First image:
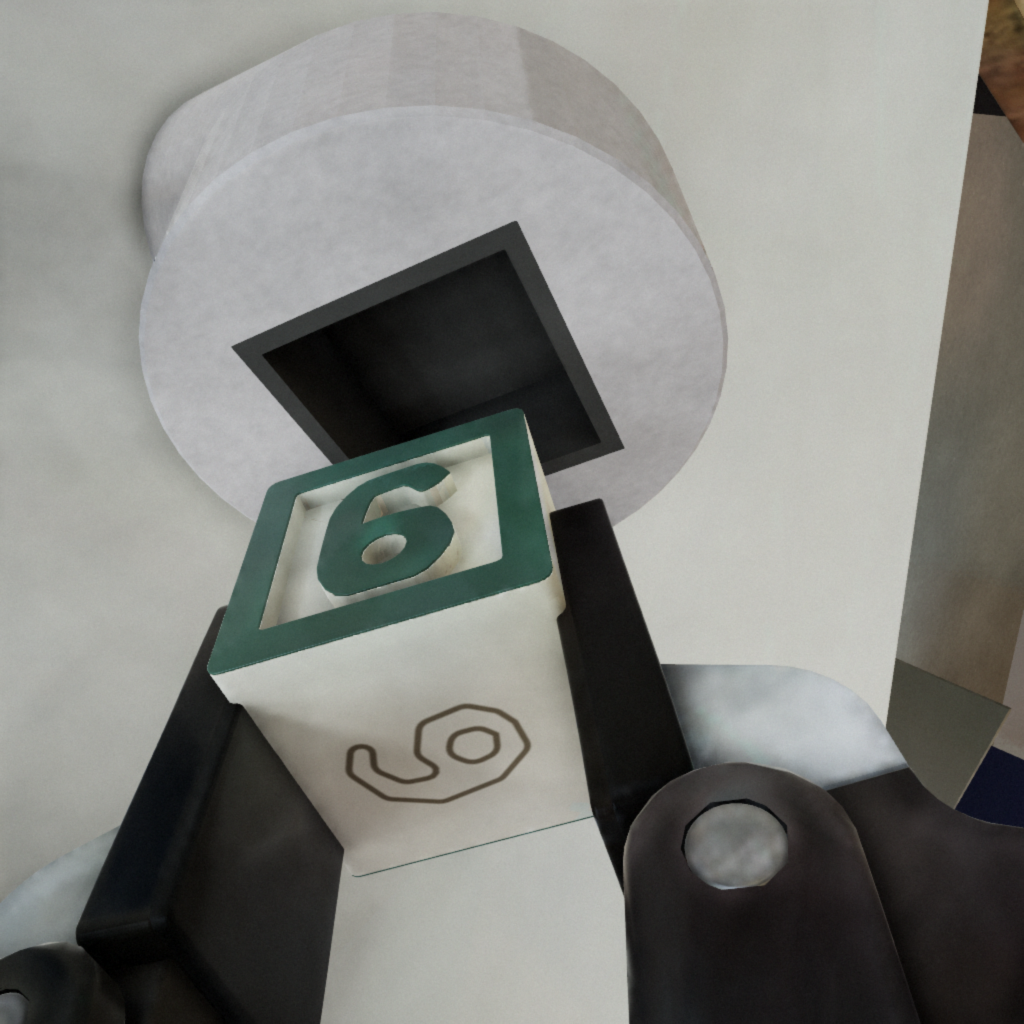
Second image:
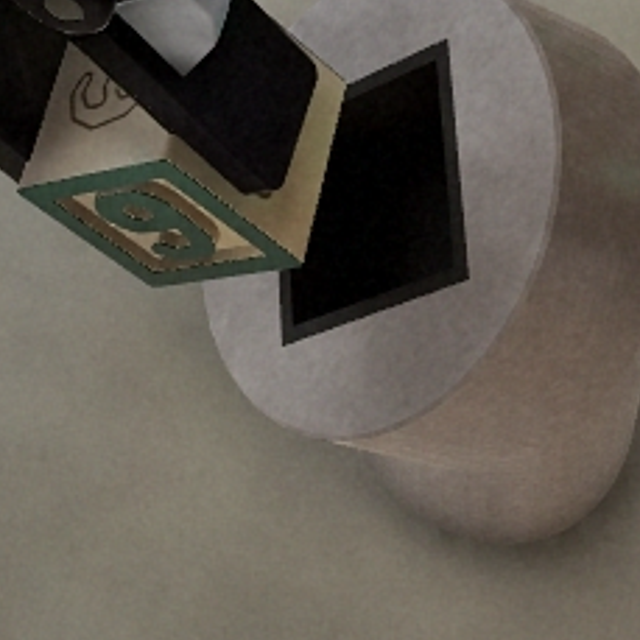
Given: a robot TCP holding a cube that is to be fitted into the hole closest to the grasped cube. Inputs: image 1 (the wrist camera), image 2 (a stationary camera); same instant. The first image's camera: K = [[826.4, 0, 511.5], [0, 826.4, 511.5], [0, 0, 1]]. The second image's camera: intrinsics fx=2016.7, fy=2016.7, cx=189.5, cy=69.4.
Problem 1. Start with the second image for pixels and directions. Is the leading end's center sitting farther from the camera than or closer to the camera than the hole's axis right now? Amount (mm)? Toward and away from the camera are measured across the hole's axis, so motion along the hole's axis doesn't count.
0 mm
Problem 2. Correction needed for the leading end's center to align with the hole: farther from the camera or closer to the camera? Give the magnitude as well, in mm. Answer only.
0 mm
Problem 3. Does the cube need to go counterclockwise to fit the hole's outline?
Yes
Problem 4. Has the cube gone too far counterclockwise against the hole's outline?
No
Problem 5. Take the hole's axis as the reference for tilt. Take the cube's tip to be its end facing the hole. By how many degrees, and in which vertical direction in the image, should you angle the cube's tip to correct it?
15° up
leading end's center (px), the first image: (438, 550)
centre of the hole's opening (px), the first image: (442, 401)
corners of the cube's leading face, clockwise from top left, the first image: (266, 483), (522, 405), (588, 608), (369, 669)
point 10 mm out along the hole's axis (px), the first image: (442, 454)
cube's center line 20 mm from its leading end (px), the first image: (439, 668)
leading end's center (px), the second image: (250, 187)
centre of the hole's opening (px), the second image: (363, 194)
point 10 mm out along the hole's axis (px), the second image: (318, 178)
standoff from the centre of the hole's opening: 22 mm
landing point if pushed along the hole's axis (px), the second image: (353, 221)
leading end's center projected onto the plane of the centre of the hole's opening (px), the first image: (438, 426)
